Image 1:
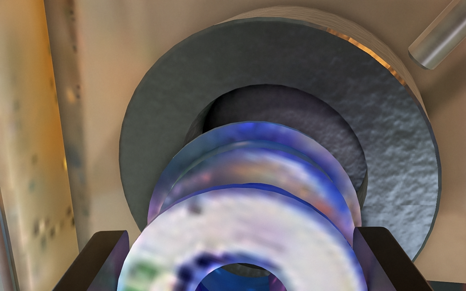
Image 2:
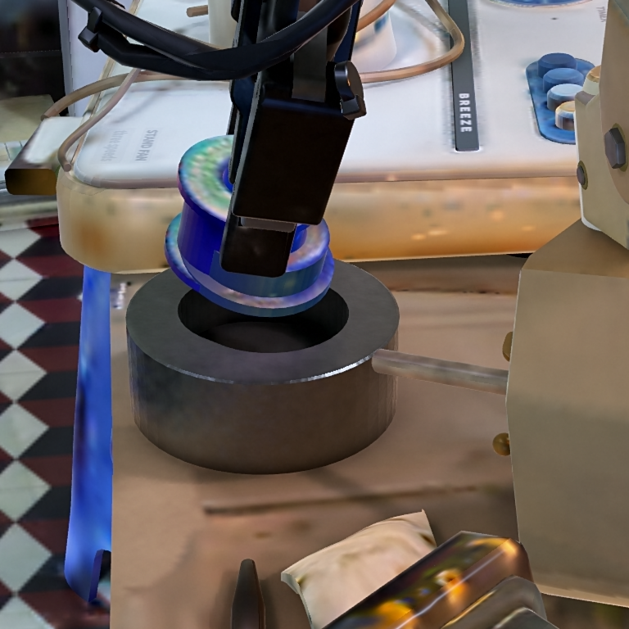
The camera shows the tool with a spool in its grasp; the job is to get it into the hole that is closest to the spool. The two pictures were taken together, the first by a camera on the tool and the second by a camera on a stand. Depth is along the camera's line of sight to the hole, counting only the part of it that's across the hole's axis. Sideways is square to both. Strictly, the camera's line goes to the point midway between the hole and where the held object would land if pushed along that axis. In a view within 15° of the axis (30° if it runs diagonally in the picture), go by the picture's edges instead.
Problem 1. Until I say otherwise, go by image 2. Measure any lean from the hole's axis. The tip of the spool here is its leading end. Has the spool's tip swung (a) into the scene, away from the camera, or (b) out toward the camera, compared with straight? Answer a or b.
a
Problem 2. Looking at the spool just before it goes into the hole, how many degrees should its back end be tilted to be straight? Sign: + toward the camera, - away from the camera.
-12.7°
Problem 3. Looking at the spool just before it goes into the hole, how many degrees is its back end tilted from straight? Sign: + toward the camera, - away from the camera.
+12.7°
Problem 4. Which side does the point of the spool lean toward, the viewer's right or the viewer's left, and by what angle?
The viewer's left, 12.0°
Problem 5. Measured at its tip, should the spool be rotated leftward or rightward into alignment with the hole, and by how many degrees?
Rightward, 12.0°
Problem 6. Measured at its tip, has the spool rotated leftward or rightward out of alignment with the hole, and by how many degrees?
Leftward, 12.0°
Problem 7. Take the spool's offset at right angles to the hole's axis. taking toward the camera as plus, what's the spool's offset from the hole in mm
-0.7 mm
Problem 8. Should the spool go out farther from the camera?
No
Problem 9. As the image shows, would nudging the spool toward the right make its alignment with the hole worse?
No
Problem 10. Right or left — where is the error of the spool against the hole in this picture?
Left
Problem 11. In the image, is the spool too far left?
Yes
